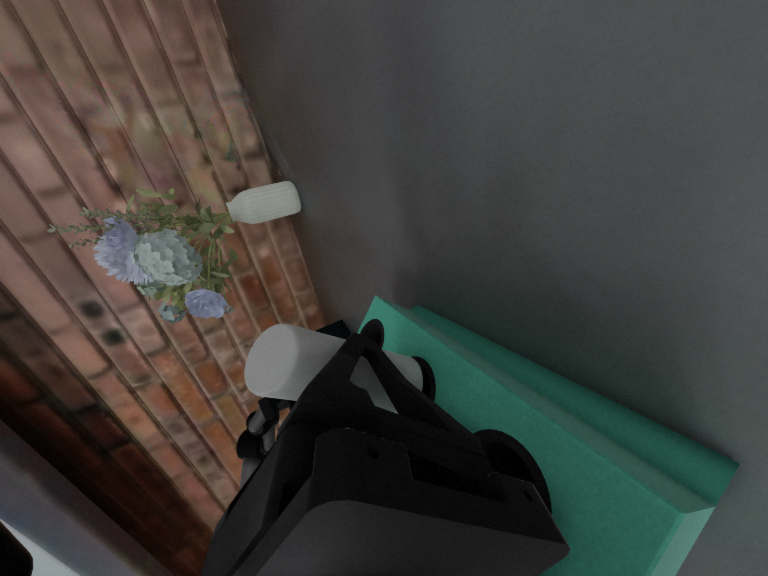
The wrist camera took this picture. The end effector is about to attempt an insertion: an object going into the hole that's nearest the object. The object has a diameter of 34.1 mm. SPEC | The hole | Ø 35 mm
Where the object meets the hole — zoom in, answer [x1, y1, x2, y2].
[230, 260, 490, 520]
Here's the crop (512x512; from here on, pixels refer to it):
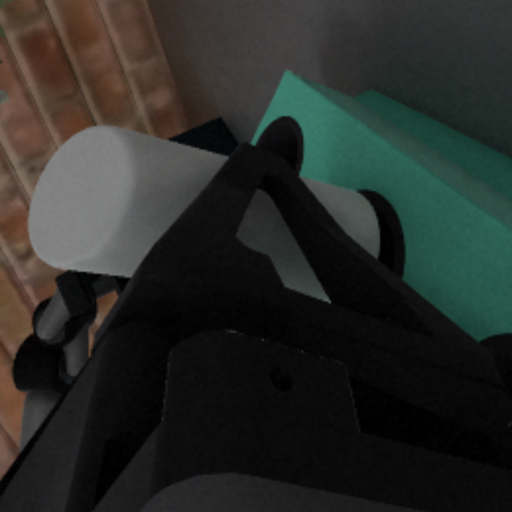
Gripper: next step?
Shift the object 3.0 mm toward the bottom of the picture. Then slide it straight in.
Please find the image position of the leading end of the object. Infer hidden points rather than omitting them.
(344, 244)
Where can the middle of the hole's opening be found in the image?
(354, 257)
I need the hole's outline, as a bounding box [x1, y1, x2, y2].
[320, 202, 394, 318]
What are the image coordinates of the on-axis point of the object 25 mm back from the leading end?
(279, 232)
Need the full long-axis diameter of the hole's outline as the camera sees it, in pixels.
116
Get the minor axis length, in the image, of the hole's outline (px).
73
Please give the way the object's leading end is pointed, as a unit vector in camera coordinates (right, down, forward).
[0.80, 0.33, 0.51]
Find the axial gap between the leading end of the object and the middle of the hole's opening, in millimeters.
5.0
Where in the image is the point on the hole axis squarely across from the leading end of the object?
(343, 255)
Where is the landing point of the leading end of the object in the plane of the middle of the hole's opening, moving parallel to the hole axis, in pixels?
(355, 247)
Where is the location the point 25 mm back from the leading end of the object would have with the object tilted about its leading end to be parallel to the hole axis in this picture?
(280, 229)
